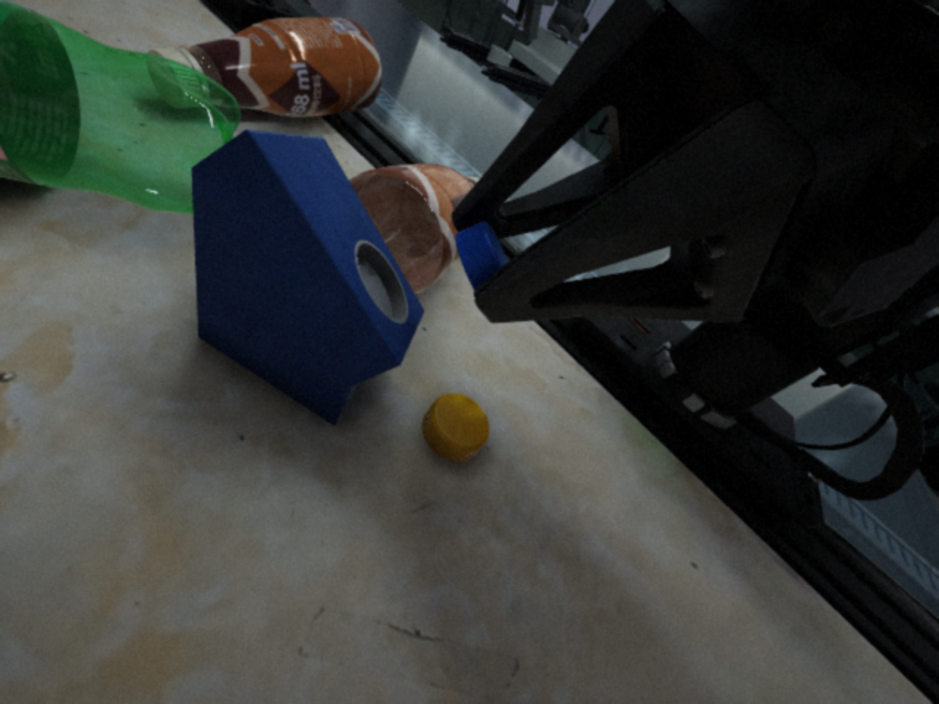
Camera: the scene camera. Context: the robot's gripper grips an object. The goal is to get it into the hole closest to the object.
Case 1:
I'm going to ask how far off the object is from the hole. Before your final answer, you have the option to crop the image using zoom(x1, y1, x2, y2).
zoom(300, 180, 560, 440)
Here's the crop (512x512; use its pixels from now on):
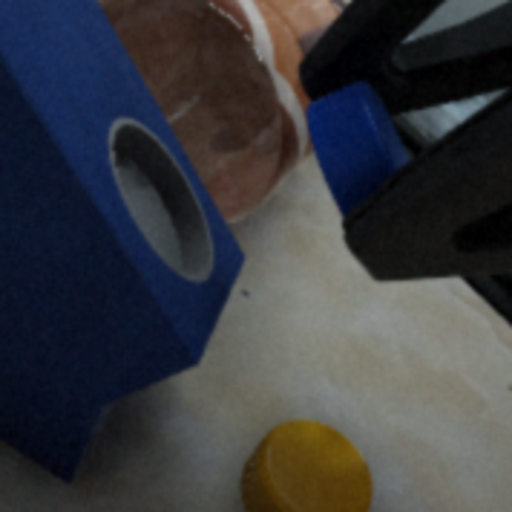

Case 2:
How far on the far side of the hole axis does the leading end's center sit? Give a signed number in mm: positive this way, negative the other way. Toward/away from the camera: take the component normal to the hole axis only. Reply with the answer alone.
2

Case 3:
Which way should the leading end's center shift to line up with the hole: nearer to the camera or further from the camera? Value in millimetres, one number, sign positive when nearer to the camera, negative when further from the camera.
2

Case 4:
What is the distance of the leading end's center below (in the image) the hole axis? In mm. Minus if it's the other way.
11

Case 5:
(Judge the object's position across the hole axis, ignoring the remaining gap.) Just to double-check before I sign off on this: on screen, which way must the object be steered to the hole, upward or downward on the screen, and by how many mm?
Upward, 11 mm

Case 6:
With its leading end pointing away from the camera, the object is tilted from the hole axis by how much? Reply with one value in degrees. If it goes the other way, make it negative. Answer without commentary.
1

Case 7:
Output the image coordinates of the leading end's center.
(343, 181)

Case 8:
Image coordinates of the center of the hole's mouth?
(165, 200)

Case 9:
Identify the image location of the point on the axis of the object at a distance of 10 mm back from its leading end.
(393, 158)

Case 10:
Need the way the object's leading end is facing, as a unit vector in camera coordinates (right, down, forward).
[-0.90, 0.35, 0.27]

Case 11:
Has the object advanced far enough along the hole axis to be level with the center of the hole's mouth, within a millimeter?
no

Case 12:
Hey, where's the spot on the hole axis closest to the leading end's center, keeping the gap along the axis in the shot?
(315, 124)

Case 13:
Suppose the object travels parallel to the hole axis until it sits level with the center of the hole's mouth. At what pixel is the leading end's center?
(196, 251)
